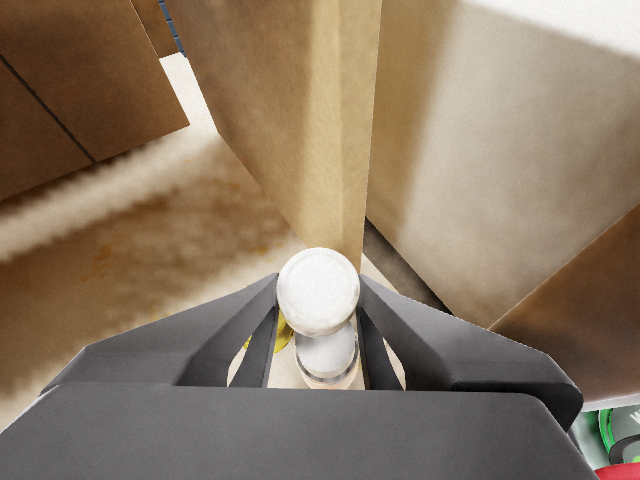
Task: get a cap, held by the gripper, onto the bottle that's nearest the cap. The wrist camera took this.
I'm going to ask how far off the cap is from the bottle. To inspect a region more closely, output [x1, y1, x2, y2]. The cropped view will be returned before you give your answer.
[220, 220, 410, 410]
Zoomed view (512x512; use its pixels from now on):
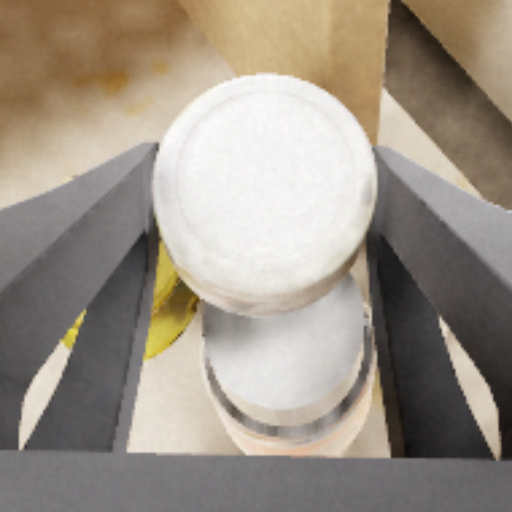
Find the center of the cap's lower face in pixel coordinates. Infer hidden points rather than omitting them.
[264, 206]
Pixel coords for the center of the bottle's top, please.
[283, 318]
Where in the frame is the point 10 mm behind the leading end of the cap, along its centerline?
[264, 183]
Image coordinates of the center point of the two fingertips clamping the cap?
[264, 180]
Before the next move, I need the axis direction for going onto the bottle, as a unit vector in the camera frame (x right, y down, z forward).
[0.08, 0.58, 0.81]
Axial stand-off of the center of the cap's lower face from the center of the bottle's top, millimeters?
7.2 mm
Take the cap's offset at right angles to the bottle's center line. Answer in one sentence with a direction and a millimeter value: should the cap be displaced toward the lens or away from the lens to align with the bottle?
It should be displaced 14.8 mm toward the lens.
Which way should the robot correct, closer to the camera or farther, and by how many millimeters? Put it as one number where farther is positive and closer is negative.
-14.8 mm
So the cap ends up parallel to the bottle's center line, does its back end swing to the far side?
yes
